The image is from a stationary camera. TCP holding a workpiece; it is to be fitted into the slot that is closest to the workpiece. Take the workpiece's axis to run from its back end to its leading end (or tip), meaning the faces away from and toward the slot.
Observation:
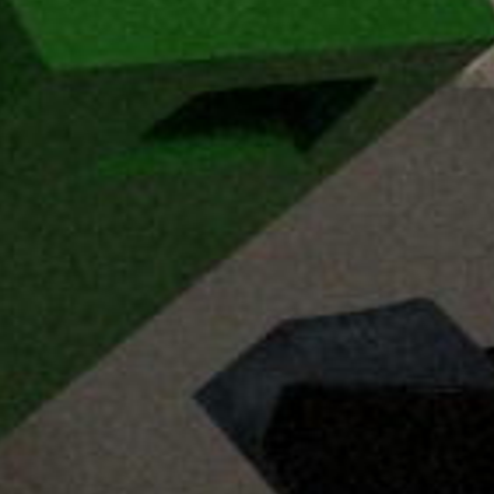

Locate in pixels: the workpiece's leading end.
[319, 337]
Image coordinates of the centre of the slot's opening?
[243, 126]
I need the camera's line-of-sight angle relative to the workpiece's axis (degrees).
70.9
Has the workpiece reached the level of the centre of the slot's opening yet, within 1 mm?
No
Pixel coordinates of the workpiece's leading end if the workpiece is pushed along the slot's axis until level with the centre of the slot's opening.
[231, 181]
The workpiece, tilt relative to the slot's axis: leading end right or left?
Left
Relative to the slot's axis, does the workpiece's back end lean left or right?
Right
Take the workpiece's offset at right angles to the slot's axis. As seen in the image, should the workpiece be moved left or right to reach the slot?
Right
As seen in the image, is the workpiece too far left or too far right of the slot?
Too far left
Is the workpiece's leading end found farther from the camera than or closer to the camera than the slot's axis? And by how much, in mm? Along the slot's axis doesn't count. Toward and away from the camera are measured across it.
12.4 mm farther
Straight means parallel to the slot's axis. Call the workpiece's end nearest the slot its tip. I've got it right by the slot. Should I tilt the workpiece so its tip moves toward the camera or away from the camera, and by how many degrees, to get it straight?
Tip toward the camera, 5.9°
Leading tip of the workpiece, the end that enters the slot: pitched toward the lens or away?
Away
